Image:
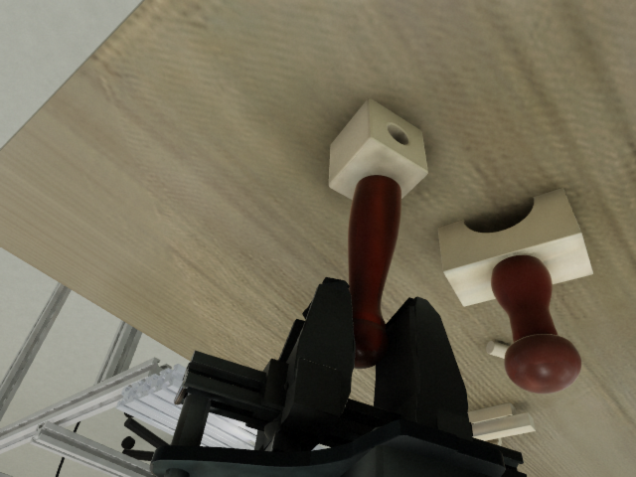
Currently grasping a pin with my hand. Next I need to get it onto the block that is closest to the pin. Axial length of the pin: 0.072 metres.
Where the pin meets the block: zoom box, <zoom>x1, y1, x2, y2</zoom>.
<zoom>210, 30, 530, 350</zoom>
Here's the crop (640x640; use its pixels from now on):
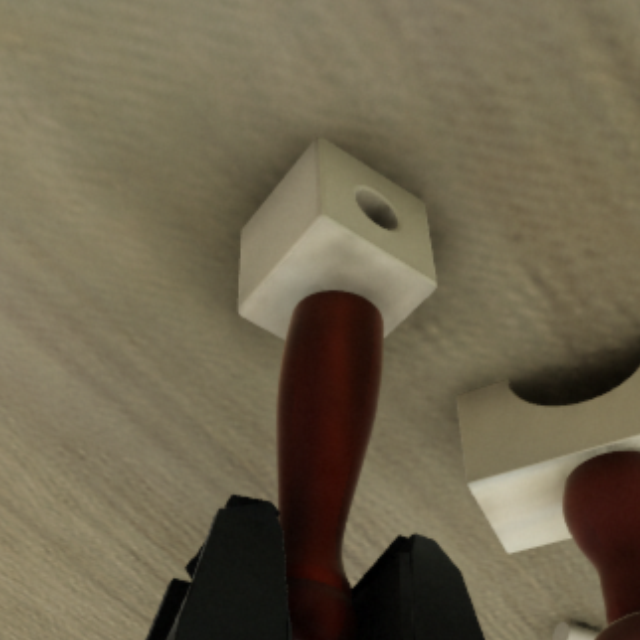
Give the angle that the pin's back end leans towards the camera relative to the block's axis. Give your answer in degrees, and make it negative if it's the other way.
-10.6
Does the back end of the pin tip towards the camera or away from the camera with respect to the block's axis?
Away
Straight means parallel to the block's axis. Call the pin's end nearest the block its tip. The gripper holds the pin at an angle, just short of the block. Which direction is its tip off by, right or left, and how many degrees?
Right, 5.9 degrees
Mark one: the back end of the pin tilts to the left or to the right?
left
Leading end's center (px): x=337, y=318
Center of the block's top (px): x=335, y=302
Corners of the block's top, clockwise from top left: x=321, y=216, x=440, y=288, x=347, y=377, x=234, y=316
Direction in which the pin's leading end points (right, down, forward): [0.16, -0.82, 0.54]
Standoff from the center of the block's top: 4.9 mm
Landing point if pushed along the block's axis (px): x=337, y=302
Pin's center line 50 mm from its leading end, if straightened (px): x=339, y=518
